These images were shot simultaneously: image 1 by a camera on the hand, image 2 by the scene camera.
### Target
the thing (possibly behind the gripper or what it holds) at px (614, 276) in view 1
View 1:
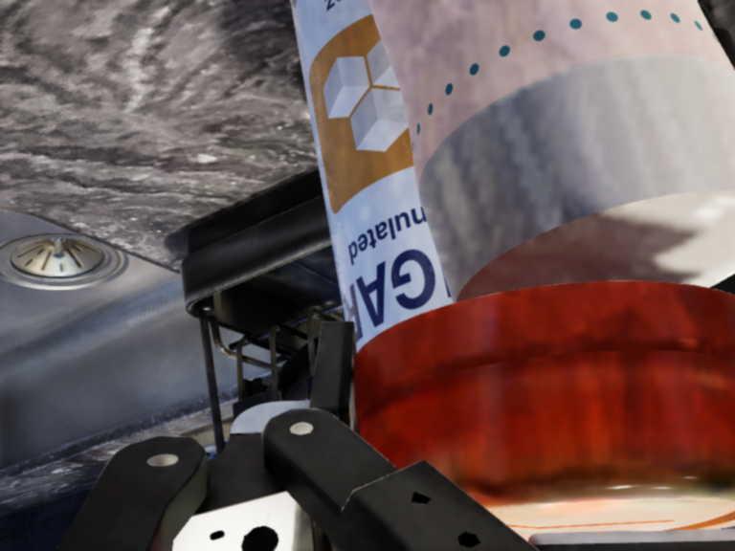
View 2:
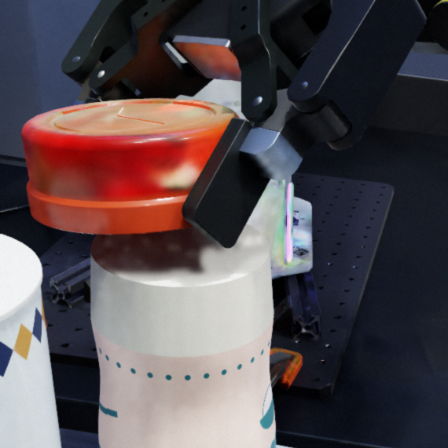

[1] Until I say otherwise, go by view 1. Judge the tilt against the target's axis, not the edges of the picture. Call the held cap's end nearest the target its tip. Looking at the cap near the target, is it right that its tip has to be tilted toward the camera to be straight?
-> Yes
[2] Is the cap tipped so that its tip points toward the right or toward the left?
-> Its tip points toward the right.
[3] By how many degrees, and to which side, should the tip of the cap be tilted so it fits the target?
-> 7° to the left
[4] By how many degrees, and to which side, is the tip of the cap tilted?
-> 7° to the right
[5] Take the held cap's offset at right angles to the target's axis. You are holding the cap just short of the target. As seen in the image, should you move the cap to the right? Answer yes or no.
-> Yes
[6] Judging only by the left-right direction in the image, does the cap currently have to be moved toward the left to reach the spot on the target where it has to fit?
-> No
